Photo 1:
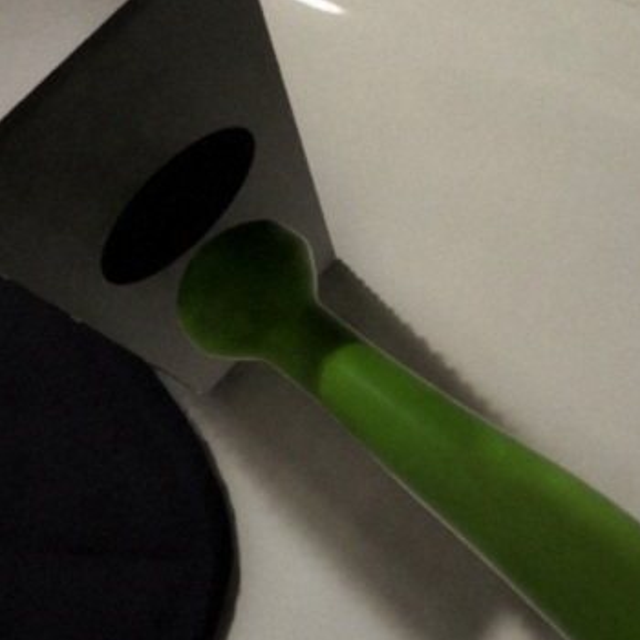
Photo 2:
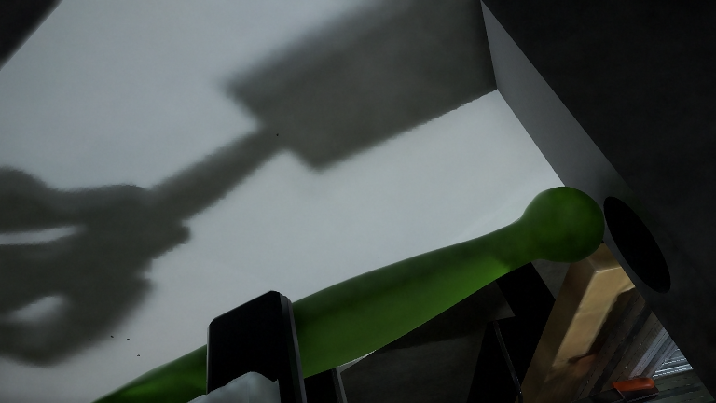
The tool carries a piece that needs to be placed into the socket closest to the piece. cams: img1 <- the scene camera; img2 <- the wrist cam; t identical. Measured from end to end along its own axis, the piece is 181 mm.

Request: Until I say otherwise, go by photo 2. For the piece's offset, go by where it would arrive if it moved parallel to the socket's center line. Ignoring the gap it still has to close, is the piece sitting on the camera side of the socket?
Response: No
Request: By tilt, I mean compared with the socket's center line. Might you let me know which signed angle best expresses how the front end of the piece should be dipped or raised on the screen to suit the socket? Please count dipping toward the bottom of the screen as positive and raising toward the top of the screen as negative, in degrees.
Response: -3°
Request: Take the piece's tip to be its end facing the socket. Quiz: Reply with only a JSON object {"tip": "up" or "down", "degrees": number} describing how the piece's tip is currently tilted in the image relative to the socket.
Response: {"tip": "down", "degrees": 3}
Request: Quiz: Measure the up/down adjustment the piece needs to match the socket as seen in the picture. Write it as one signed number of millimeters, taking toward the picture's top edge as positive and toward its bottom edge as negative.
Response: -10 mm
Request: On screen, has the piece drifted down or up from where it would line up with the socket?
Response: Up
